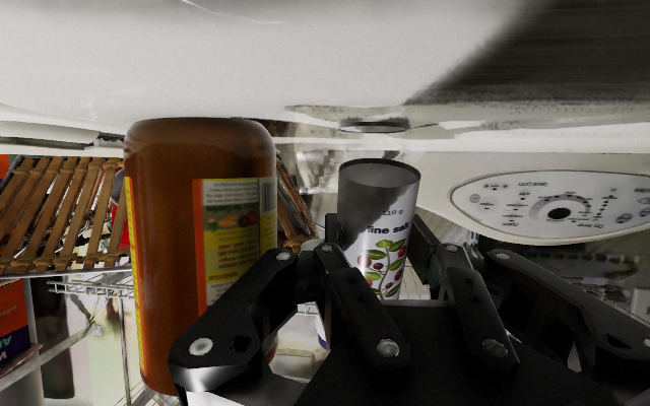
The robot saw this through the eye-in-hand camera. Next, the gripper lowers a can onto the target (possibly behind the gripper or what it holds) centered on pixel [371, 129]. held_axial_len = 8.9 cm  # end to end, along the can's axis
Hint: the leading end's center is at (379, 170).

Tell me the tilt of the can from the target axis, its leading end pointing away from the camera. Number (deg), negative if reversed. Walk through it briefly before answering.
If it were straight, the can would be seen about 91° from end-on
It's seen about 110° from end-on
Its rear end leans 110 - 91 = 19° away from the camera, so its leading end points toward the camera
So: -19
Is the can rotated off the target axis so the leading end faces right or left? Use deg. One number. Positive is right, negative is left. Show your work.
Leading end at (379, 170)
50 mm back along its center line: (370, 252)
If it were straight, that would be at (374, 266)
The difference has a component of 5.1 px left
At about 1.85 px/mm, that's 5.1 / 1.85 = 2.8 mm
Its rear end leans asin(2.8 / 50) = 3° that way, so its leading end points right
So: 3
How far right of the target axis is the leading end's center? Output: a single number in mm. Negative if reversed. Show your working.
Leading end at (379, 170), target at (371, 129)
Gap along the axis ≈ 21.7 mm
Pushed straight on, it lands at (381, 126)
Its miss has a component of 9.3 px right
Scale that way ≈ 1.97 px/mm
Offset = 9.3 / 1.97 = 4.7 mm
So: 4.7
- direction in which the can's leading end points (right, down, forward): [0.02, -0.89, -0.45]
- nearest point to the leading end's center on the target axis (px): (370, 170)
